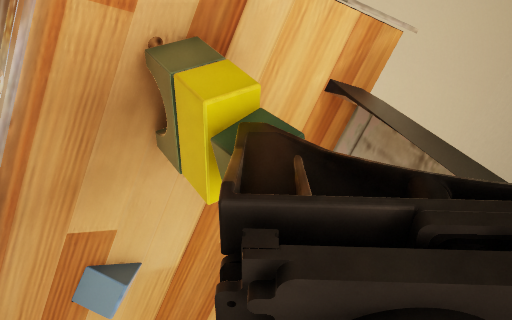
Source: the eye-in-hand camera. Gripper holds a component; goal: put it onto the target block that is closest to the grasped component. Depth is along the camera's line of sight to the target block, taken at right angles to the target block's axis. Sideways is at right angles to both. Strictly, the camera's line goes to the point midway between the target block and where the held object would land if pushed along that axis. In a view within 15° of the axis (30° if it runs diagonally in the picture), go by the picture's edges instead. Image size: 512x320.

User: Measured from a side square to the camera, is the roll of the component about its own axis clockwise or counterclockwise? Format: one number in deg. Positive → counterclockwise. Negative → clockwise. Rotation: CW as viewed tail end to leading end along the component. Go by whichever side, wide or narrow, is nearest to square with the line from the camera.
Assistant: -30

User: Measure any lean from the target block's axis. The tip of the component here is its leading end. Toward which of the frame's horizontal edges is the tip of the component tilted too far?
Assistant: Toward the bottom edge

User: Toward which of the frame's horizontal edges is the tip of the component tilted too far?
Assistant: Toward the bottom edge

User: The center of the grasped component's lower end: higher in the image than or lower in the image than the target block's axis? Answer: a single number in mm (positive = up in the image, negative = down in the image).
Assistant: 3.4

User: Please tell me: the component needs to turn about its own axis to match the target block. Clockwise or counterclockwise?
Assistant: Clockwise

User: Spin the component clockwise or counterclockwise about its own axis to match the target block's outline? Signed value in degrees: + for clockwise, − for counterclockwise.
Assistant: 10

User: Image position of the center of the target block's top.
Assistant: (233, 149)

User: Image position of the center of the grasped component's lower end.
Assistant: (240, 146)

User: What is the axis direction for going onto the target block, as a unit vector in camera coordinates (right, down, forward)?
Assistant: [-0.56, -0.55, 0.62]

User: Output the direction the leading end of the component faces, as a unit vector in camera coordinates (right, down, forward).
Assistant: [-0.63, -0.46, 0.63]

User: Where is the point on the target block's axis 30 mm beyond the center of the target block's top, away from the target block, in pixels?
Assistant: (271, 187)

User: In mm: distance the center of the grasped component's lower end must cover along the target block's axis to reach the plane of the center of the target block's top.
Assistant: 2.0 mm

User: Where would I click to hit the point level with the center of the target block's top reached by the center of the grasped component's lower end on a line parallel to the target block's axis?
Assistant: (238, 143)
